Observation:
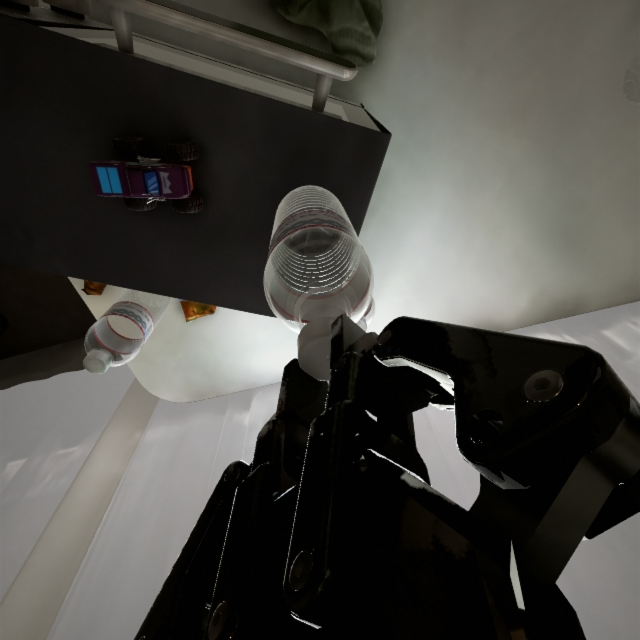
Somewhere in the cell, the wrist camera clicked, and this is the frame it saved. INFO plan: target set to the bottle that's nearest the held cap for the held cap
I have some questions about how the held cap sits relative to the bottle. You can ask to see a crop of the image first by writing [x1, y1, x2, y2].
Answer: [260, 270, 380, 390]
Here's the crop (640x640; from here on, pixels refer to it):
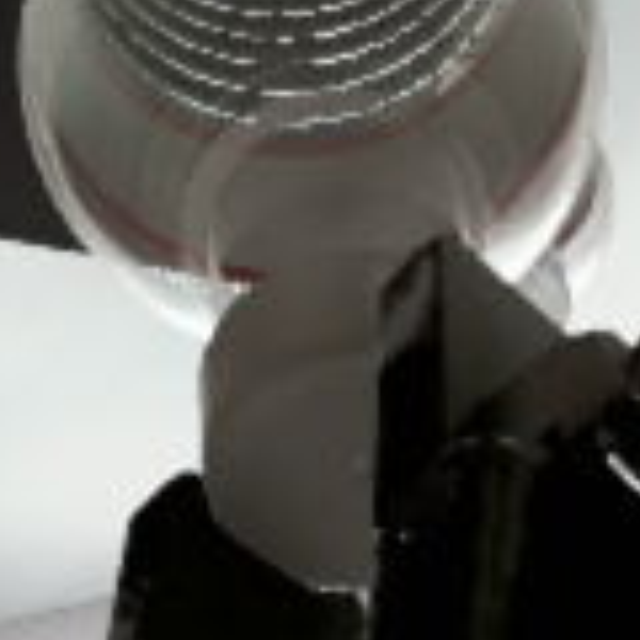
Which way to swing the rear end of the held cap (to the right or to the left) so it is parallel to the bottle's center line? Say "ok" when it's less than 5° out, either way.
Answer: ok
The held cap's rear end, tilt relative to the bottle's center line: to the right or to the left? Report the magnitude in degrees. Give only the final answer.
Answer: 0°
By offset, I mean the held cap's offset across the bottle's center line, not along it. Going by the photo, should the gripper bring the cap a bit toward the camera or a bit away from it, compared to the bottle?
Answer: A bit toward the camera, 7.1 mm.
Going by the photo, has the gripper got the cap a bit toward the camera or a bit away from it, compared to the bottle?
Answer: A bit away from the camera, 7.1 mm.
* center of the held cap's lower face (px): (354, 385)
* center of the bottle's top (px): (336, 232)
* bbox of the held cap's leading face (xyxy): [198, 250, 508, 510]
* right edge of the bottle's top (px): (490, 213)
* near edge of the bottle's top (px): (319, 93)
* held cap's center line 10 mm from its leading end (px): (361, 452)
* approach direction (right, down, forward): [-0.05, -0.51, 0.86]
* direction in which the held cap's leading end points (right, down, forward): [-0.05, -0.50, 0.87]
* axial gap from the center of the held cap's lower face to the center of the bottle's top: 14.9 mm
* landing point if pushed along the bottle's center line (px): (343, 297)
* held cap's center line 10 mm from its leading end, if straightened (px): (362, 452)
